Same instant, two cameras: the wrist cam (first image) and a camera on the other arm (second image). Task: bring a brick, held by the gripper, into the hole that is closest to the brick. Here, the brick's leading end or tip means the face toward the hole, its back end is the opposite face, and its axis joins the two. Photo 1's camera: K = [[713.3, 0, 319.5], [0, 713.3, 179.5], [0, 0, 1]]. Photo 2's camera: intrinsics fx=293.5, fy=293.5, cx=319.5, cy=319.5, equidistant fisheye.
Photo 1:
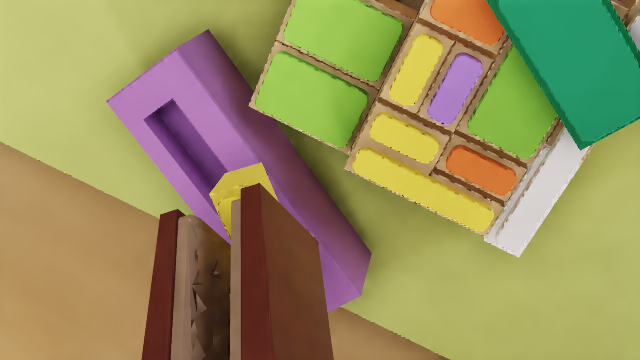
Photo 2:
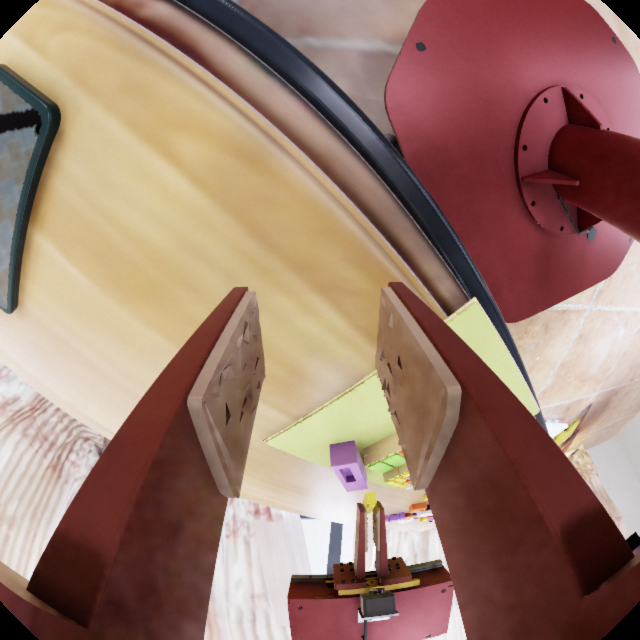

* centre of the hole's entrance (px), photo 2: [347, 475]
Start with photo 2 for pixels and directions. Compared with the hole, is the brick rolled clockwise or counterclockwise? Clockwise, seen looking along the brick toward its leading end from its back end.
clockwise
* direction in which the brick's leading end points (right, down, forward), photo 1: [0.18, -0.41, 0.90]
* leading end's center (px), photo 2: [368, 498]
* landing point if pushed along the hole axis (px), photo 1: [295, 201]
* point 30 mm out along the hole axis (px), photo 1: [149, 231]
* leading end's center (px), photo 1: [274, 239]
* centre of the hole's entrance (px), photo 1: [204, 169]
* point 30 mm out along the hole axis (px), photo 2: [350, 508]
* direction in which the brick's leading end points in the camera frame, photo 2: [-0.03, -0.62, 0.79]
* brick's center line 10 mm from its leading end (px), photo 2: [369, 508]
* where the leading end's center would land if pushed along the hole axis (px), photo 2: [365, 479]
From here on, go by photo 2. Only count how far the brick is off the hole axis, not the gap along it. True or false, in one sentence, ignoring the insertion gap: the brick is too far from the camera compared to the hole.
True, it is too far from the camera.
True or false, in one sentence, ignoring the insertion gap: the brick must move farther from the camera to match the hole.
False, it must not move farther from the camera.
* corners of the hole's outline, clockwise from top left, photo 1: [143, 119], [172, 98], [264, 218], [234, 236]
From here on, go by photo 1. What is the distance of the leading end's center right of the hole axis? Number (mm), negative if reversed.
+20.4
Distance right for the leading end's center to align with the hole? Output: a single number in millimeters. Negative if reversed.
-20.4
